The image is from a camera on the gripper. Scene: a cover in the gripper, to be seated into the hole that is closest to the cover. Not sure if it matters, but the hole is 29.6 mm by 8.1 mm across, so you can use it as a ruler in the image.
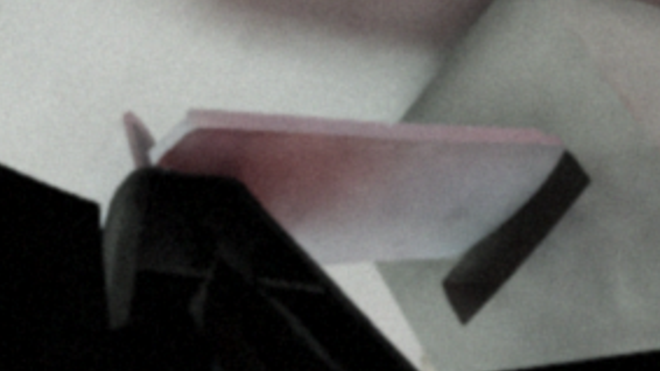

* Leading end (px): [519, 197]
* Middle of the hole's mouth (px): [512, 236]
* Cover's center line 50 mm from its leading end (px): [216, 195]
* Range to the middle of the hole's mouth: 19.1 cm
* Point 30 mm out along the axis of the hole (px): [352, 224]
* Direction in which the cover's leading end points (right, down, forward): [0.63, 0.09, 0.77]
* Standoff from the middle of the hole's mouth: 1.6 mm
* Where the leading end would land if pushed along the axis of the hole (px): [527, 198]
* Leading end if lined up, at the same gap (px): [505, 235]
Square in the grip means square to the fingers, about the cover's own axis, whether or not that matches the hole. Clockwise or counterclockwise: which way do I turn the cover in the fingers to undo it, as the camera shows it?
counterclockwise
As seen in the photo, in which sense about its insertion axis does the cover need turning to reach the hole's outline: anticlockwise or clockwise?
anticlockwise
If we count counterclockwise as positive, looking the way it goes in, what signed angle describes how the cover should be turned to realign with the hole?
6°
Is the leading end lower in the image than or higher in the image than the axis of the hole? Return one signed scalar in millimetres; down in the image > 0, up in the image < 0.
-5.4
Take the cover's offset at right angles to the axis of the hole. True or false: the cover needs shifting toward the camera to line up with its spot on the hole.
False
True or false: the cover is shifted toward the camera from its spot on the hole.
True
